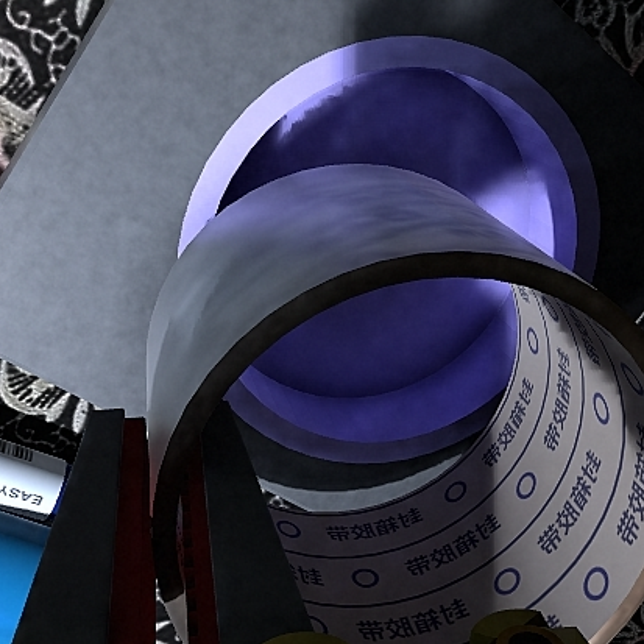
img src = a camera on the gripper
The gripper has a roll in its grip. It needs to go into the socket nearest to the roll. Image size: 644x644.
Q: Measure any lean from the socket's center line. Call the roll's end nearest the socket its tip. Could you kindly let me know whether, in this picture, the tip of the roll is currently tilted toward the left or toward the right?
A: The tip is tilted toward the right.
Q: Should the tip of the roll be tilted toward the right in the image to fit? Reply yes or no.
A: no
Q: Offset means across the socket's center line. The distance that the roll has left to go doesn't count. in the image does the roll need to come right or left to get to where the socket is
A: right
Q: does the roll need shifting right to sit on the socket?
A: yes
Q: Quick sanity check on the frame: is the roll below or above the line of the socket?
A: Below
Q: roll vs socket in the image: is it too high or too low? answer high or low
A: low
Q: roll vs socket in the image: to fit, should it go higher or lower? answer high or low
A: high
